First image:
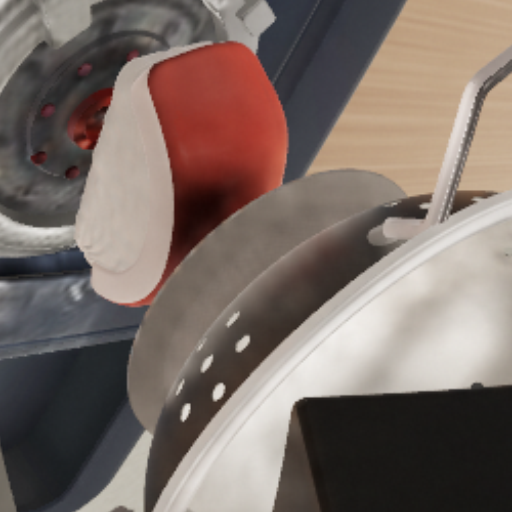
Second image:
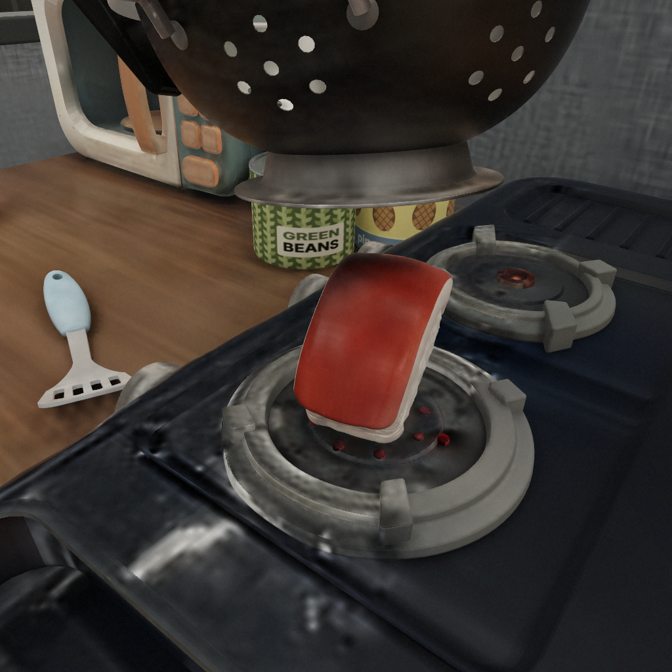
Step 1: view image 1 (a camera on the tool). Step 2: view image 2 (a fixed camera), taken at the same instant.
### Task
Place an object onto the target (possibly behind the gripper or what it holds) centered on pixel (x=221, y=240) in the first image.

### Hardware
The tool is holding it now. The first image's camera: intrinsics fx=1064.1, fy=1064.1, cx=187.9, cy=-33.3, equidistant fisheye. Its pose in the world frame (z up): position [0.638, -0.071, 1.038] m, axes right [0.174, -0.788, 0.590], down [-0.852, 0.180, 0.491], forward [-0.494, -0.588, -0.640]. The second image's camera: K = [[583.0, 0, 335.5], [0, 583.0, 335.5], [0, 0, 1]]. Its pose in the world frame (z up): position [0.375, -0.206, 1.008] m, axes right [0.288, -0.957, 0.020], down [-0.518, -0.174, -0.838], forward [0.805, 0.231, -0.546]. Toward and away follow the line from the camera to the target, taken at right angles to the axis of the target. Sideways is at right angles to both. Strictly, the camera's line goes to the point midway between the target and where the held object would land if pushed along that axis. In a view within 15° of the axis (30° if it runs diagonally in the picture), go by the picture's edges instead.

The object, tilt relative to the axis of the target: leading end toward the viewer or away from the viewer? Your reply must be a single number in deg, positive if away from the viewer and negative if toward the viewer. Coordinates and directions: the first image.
11

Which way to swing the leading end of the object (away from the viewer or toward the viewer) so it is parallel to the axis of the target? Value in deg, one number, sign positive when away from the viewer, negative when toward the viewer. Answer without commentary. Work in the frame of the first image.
-11

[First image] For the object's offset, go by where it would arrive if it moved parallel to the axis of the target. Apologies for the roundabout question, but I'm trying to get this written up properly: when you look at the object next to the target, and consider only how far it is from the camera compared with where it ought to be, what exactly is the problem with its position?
It's too close to the camera

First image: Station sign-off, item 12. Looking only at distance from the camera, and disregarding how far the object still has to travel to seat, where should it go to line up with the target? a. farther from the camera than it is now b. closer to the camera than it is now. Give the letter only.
a
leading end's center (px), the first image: (280,316)
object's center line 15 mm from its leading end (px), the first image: (332,369)
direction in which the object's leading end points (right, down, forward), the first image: [-0.51, -0.37, 0.78]
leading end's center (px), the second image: (367,184)
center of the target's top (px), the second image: (376,271)
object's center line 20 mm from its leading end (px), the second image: (364,89)
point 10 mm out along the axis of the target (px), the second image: (378,233)
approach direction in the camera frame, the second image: [-0.02, 0.84, 0.55]
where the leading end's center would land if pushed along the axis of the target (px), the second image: (363,266)
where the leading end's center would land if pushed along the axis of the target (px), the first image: (207,240)

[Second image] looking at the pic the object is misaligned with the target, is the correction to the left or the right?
to the right

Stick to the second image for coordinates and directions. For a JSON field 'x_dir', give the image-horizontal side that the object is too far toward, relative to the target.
left
